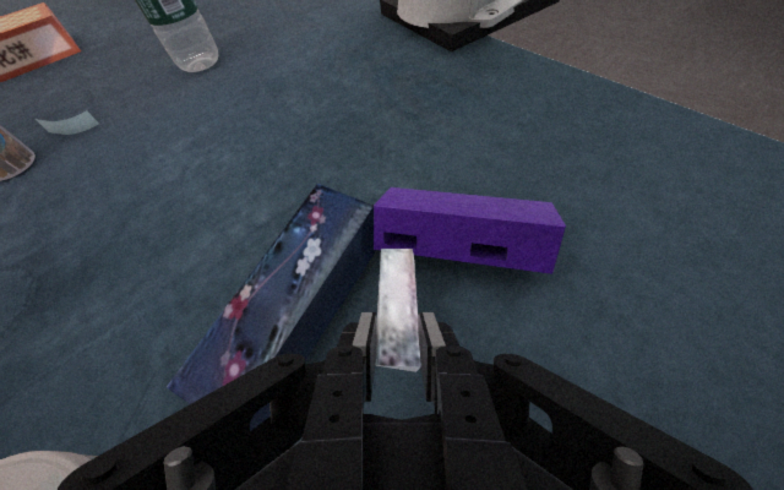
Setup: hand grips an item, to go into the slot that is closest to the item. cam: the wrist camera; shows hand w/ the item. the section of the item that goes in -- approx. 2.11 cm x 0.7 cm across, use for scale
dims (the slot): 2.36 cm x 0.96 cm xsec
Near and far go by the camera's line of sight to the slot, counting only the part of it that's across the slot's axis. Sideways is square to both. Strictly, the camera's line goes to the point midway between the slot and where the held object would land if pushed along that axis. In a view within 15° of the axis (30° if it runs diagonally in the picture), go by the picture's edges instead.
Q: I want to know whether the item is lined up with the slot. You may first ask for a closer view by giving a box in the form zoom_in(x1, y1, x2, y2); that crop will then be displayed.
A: zoom_in(280, 200, 430, 350)
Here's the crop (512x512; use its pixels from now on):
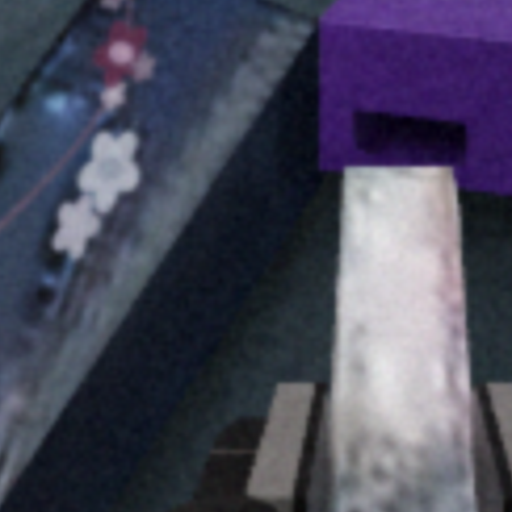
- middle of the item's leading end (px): (399, 181)
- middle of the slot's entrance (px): (410, 138)
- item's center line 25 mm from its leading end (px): (399, 276)
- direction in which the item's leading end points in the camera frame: [0.01, -0.63, 0.78]
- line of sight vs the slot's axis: 27.5 degrees
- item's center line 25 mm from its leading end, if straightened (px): (365, 246)
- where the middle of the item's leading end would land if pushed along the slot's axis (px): (421, 139)
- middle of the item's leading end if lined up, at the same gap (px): (387, 179)

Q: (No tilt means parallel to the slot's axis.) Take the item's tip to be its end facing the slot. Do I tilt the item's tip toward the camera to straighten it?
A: No.

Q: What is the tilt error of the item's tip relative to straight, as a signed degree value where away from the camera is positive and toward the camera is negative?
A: -7.1°

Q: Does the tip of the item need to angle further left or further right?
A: Further right

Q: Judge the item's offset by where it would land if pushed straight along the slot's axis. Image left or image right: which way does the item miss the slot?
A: Image right

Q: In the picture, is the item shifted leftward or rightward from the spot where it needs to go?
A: It's shifted rightward.

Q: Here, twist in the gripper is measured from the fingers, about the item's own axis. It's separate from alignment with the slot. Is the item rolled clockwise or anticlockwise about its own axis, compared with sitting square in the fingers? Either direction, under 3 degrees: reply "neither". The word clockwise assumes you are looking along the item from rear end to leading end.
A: neither
